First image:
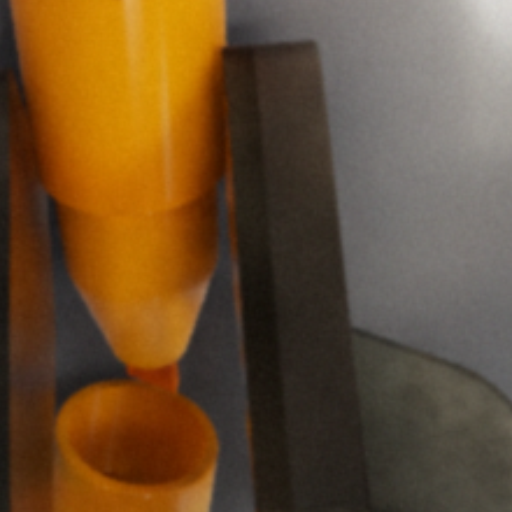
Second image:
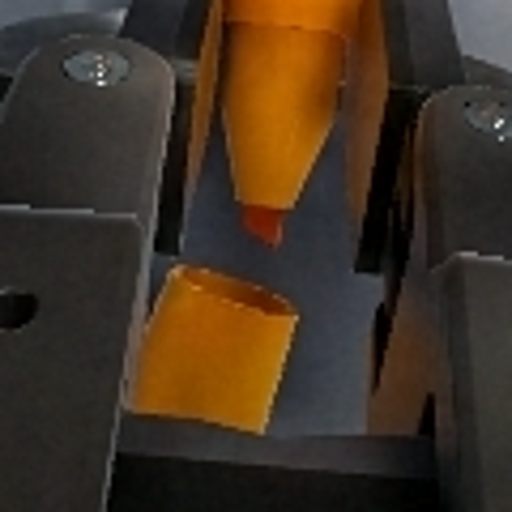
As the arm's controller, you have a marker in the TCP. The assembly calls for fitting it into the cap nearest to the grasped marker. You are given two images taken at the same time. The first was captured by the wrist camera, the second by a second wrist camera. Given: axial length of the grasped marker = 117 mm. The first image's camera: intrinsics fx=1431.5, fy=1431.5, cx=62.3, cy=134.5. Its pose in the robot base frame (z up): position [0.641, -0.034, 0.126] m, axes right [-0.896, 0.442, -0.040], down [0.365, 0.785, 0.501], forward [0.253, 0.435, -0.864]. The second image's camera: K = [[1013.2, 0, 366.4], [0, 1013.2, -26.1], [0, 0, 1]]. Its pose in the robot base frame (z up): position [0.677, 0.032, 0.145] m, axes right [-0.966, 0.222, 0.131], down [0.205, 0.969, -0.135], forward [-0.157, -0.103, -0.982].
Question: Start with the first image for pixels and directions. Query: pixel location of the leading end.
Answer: (159, 385)
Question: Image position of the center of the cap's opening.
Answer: (136, 433)
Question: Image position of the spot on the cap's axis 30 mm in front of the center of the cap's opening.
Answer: (181, 178)
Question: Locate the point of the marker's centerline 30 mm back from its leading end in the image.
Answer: (135, 121)
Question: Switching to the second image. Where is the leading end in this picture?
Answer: (263, 245)
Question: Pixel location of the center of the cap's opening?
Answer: (234, 290)
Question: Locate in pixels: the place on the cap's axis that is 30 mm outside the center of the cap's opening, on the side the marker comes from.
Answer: (319, 51)
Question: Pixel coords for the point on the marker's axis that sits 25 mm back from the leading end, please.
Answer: (292, 39)
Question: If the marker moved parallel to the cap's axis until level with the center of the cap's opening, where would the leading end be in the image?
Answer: (246, 293)
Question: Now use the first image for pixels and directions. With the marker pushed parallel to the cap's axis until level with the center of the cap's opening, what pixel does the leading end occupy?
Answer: (151, 430)
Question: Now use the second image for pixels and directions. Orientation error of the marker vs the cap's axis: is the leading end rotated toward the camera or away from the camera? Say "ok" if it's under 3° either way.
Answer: ok
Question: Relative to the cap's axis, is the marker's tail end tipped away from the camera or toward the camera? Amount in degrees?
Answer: toward, 2°
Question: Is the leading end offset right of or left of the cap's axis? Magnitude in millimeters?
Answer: right, 1 mm
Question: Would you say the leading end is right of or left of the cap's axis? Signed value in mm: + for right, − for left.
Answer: +1
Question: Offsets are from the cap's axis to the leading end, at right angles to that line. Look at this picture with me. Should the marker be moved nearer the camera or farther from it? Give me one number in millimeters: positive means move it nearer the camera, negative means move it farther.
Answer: +1 mm
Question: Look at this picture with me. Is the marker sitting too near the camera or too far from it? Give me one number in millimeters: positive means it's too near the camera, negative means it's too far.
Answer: -1 mm
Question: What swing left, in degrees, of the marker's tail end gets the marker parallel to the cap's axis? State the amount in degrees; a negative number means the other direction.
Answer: -12
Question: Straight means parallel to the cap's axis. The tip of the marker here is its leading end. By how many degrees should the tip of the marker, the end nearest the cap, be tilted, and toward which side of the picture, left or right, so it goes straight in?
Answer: 12° to the left
